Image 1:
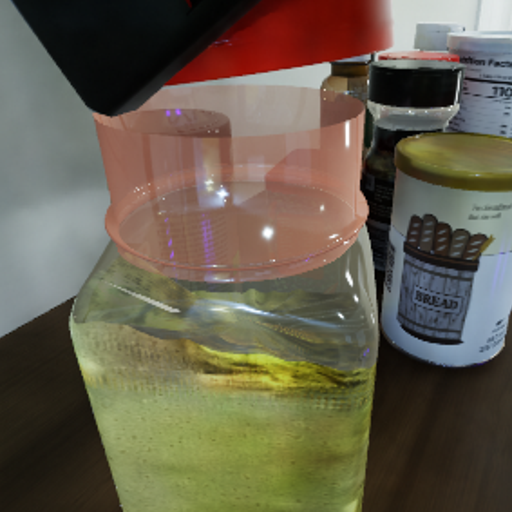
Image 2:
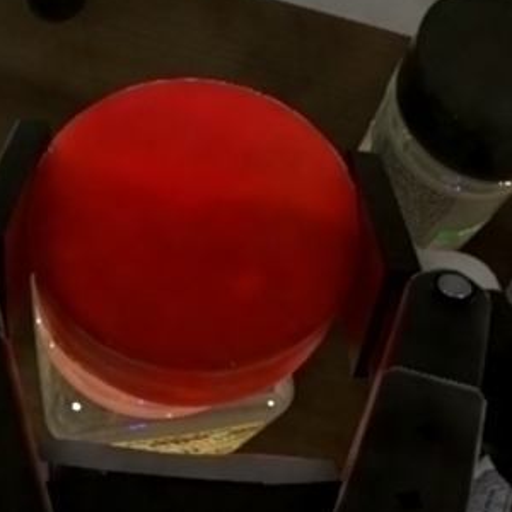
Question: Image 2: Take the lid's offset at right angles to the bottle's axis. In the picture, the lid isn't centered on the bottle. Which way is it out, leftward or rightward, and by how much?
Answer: Rightward, 5.3 mm

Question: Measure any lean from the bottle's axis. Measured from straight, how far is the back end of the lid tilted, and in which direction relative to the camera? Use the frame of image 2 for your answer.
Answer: 8°, away from the camera

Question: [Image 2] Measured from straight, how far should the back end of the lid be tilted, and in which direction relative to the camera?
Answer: 8°, toward the camera
